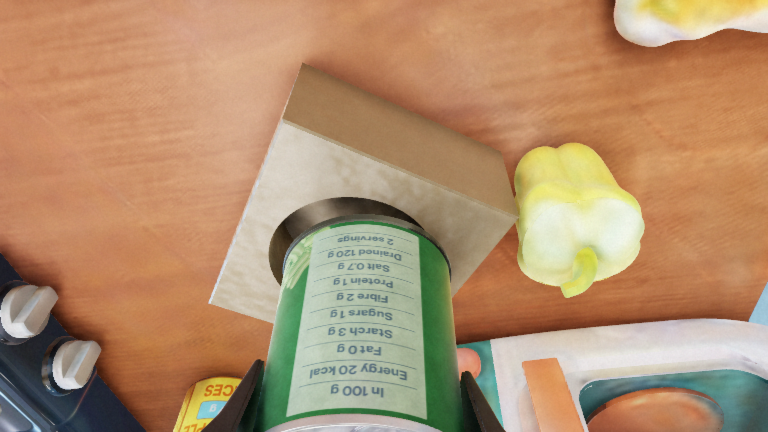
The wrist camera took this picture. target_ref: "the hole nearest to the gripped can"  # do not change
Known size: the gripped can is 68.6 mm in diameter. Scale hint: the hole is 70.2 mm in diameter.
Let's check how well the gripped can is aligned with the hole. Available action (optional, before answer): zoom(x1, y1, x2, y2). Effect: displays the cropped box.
zoom(130, 12, 550, 432)
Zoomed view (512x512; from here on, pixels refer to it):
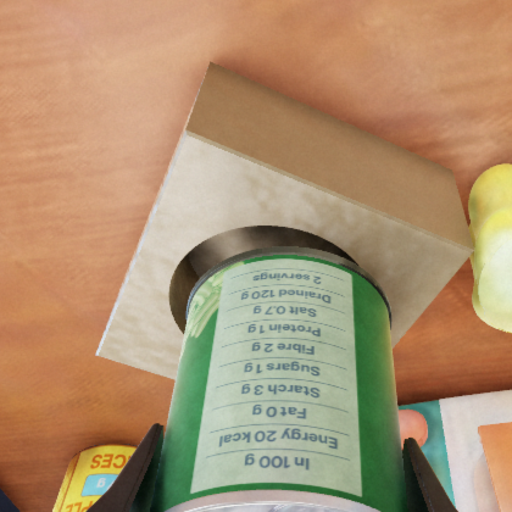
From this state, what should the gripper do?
Tilt the gripped can's tail end 5° nearer to the camera, pivoting on its leading end. Move the gripped can 6.5 mm to the left. Then push it straight in.
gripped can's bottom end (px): (289, 319)
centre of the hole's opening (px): (271, 307)
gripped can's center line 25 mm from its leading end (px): (286, 381)
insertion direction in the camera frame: [0.03, -0.63, 0.78]
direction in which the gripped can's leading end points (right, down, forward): [0.01, -0.69, 0.72]
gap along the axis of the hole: 5.3 mm
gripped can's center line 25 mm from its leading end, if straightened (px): (285, 377)
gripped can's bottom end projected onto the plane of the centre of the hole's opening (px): (290, 308)
